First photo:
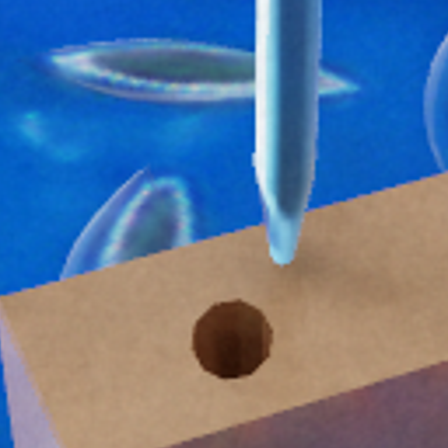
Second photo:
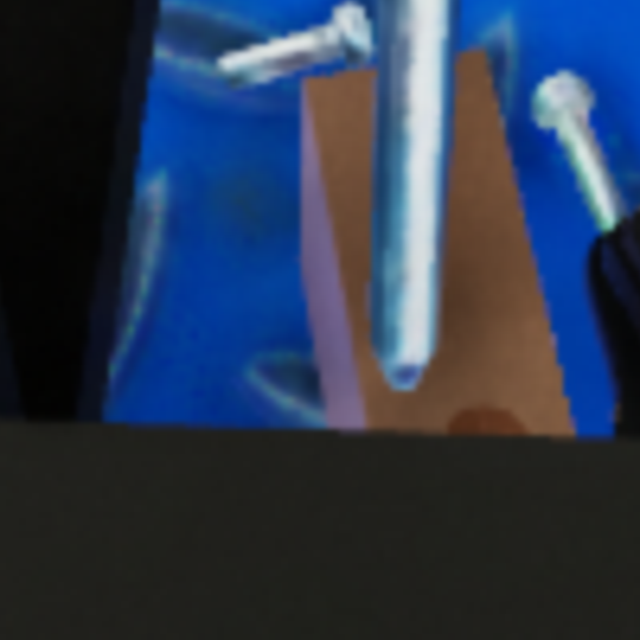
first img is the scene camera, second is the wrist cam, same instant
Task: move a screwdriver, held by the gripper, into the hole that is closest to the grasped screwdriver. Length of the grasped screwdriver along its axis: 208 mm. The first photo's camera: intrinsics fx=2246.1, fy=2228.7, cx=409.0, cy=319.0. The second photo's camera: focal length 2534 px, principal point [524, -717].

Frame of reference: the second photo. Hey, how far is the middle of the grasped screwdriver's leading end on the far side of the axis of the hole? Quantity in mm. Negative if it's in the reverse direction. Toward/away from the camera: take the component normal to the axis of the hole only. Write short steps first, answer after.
The second photo: leading end at [401, 379], hole at [488, 439]
The first photo: leading end at [283, 253], hole at [232, 339]
Let g be the gap along the axis, d the offset away from the second photo's camera, and s the offset to the right in the second photo
s ≈ -8.0 mm
In the second photo it looks 3.4 mm out along the axis: 0.36 g + 0.93 d + 0.04 s = 3.4
In the first photo it looks 6.0 mm out along the axis: 0.68 g + 0.02 d - 0.74 s = 6.0
Solving: g = 0.0 mm, d = 4.0 mm
So: 4.0
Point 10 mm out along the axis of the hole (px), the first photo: [229, 236]
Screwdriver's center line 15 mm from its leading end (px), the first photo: [283, 93]
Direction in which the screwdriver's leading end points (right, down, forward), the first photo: [-0.04, 0.69, 0.73]
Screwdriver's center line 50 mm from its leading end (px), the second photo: [422, 98]
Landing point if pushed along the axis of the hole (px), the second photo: [401, 380]
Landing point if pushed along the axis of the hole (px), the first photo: [283, 254]
